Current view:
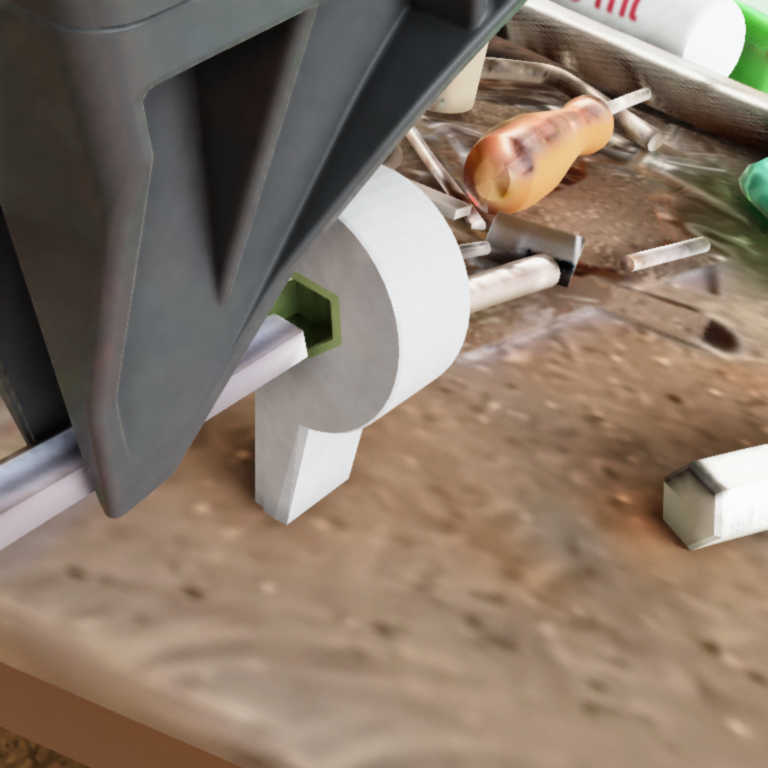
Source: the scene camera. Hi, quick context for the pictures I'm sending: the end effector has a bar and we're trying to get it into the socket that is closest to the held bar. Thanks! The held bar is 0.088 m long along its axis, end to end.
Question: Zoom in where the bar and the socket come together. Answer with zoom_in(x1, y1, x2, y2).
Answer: zoom_in(170, 250, 360, 440)
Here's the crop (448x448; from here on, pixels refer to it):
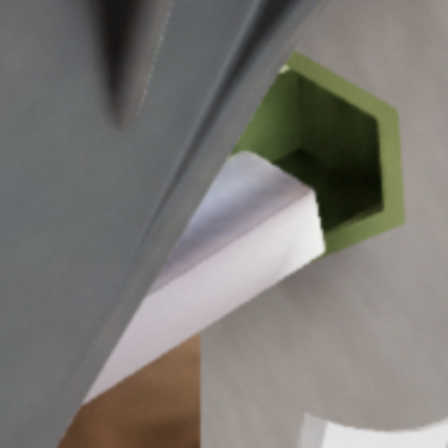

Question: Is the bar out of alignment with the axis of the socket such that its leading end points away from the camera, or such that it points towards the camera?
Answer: Towards

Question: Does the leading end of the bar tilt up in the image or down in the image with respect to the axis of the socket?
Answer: Up

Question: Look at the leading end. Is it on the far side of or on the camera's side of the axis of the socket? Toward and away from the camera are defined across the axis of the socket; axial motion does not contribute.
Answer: Far side

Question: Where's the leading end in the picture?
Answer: (265, 206)

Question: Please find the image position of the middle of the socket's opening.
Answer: (294, 156)

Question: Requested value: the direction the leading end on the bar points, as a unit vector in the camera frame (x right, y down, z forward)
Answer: [0.60, -0.44, 0.67]

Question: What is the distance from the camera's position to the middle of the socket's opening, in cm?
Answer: 15.9 cm

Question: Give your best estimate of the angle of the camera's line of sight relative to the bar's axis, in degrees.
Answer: 52 degrees

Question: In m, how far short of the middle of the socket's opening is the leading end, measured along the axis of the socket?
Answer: 0.0028 m

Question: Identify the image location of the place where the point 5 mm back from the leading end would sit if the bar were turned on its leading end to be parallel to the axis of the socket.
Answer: (220, 229)

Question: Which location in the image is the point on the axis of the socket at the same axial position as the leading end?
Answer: (270, 169)

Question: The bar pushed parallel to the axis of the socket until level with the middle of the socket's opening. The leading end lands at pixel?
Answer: (289, 193)
